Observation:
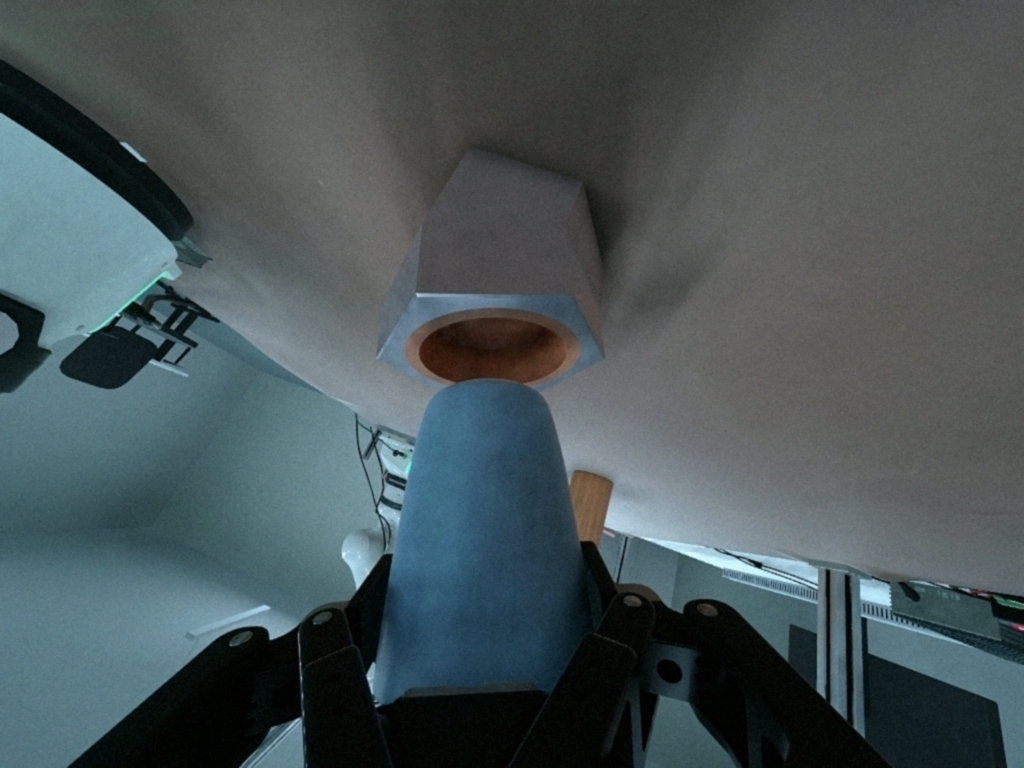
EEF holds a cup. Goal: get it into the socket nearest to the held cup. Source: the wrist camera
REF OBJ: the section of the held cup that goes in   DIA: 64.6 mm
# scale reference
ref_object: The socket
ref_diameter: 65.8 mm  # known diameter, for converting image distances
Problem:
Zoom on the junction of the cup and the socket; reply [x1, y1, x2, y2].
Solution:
[170, 130, 770, 730]
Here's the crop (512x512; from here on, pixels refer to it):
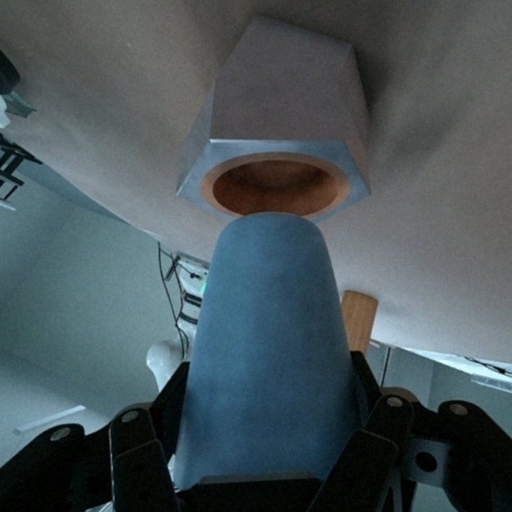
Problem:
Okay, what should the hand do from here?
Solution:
Shift the cup 2.9 mm right and 17.4 mm toward the camera. Then push it straight in.
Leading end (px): (271,227)
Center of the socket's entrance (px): (276,195)
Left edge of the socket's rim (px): (213,196)
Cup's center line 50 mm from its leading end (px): (271,320)
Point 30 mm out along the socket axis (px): (277,250)
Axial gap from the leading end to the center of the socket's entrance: 11.5 mm
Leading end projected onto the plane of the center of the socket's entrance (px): (271,209)
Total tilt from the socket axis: 0.2°
